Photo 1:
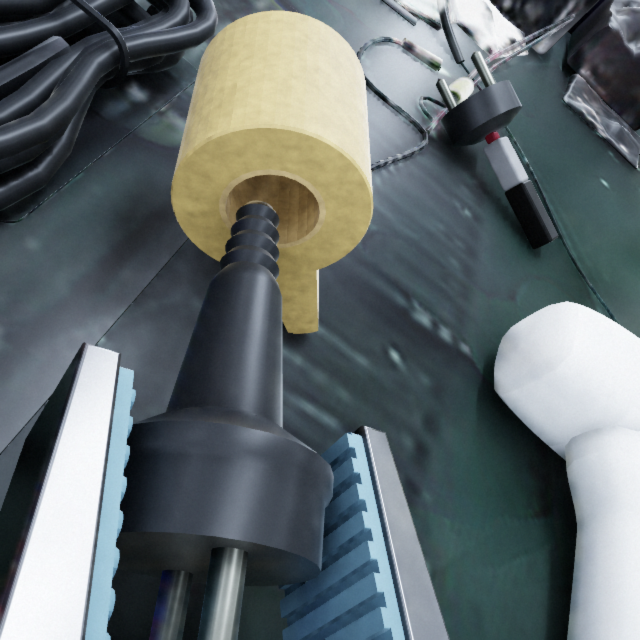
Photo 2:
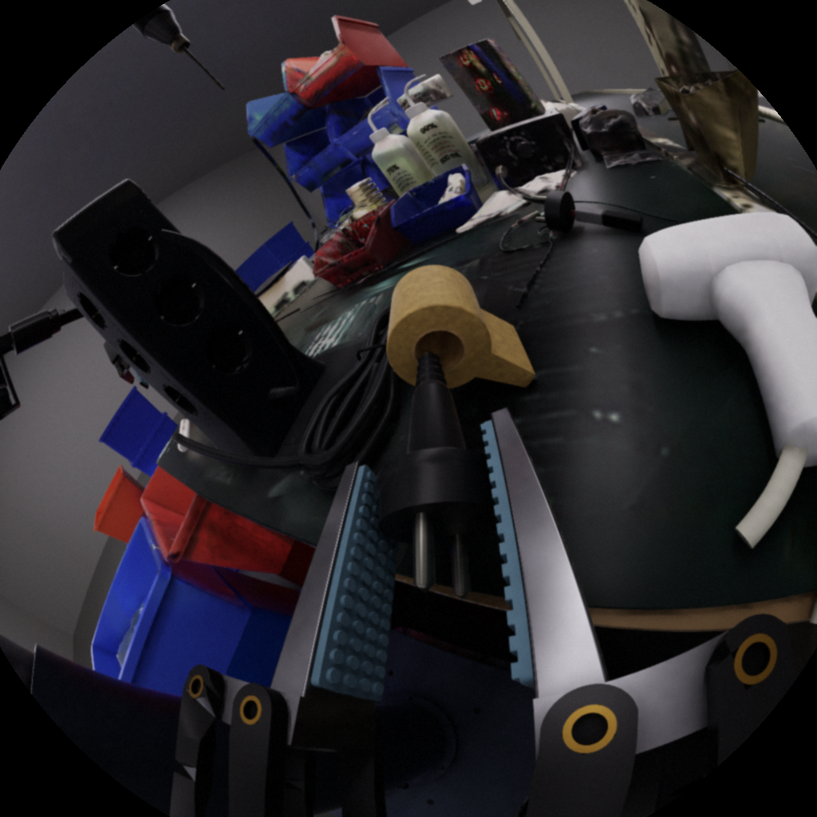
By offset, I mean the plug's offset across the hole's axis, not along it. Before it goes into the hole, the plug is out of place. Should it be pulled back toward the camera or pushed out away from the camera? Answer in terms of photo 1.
Pushed out

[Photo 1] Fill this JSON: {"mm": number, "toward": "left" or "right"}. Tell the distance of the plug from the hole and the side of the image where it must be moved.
{"mm": 2.7, "toward": "right"}

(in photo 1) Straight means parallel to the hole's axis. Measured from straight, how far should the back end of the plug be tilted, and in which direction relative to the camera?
3°, toward the camera

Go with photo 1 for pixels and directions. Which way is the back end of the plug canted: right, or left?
It's canted left.
